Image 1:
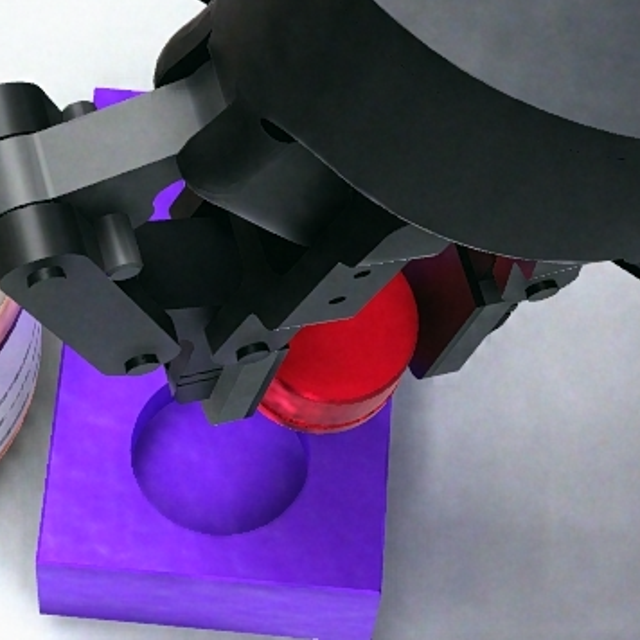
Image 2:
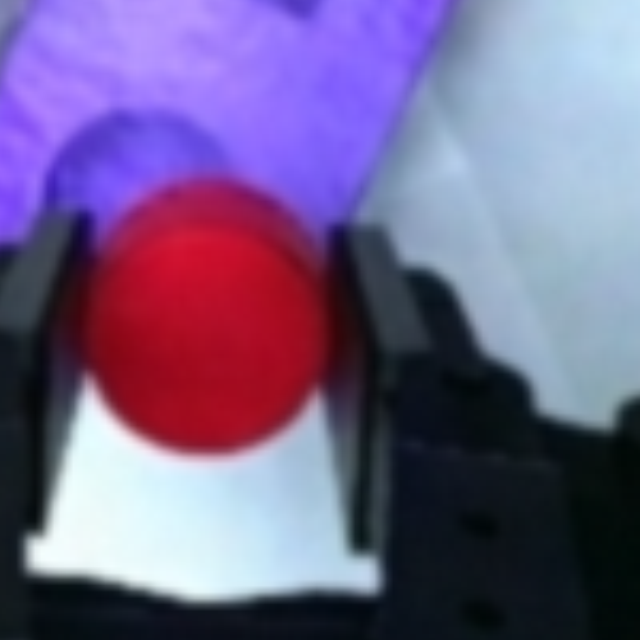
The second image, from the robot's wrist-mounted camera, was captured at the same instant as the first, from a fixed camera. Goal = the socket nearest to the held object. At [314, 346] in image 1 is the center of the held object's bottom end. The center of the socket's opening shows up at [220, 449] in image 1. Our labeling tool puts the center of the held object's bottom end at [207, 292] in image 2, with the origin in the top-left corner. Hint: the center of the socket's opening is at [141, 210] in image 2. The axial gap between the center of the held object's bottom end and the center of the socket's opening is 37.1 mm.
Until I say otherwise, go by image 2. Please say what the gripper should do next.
Tilt the held object's rear end 4 degrees left and 10 degrees up in the image, pivoting on its leading end. Shift the held object 14.2 mm left and 3.4 mm up in the image. Then guide it straight in.
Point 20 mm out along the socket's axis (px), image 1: [224, 400]
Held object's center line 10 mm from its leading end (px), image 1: [326, 325]
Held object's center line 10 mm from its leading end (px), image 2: [206, 327]
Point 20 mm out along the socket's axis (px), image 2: [120, 236]
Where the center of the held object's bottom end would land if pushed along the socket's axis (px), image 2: [230, 234]
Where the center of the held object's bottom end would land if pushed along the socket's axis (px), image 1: [301, 442]

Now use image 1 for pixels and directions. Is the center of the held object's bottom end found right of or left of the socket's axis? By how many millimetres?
14.2 mm right
